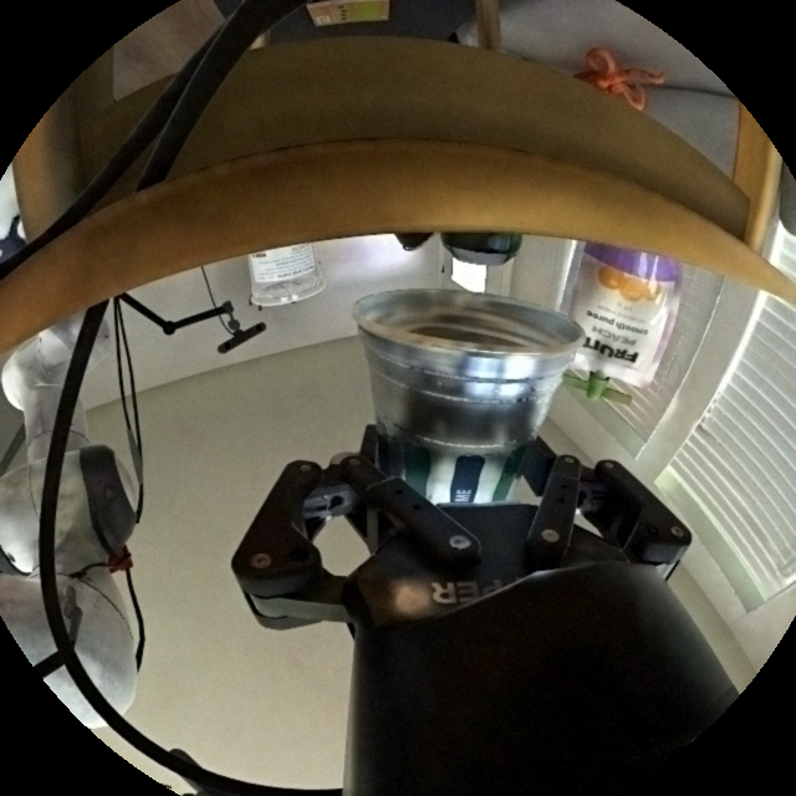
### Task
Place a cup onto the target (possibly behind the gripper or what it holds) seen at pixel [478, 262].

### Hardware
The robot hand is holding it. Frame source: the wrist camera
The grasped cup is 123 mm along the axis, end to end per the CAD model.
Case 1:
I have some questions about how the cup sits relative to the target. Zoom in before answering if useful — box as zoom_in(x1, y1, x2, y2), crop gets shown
zoom_in(270, 200, 610, 540)
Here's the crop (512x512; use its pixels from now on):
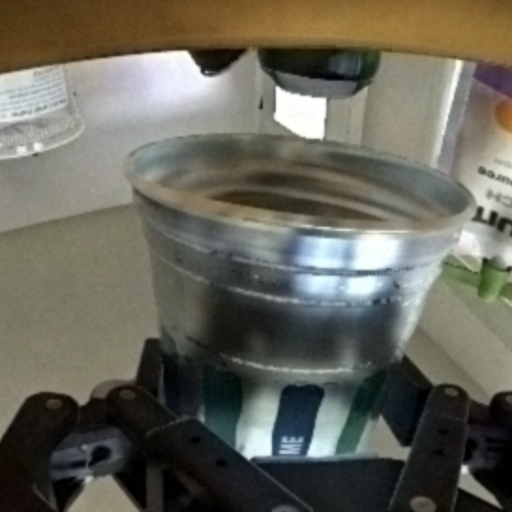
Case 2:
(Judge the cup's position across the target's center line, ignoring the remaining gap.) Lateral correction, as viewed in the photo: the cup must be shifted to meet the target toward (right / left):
Right
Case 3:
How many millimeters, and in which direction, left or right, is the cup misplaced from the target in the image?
2 mm, left
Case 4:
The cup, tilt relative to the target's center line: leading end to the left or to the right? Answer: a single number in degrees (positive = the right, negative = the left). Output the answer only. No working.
0
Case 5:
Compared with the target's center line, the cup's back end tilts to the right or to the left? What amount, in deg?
0°
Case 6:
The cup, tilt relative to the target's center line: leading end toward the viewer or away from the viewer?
Away
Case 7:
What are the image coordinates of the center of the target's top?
(315,94)
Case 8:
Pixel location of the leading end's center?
(301,161)
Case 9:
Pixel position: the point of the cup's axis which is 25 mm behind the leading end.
(292,245)
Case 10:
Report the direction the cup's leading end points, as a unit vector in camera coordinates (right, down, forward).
[0.03, -0.87, -0.49]
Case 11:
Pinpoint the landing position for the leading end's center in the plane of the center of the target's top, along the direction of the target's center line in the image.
(307,93)
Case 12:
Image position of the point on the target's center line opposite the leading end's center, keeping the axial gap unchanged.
(309,162)
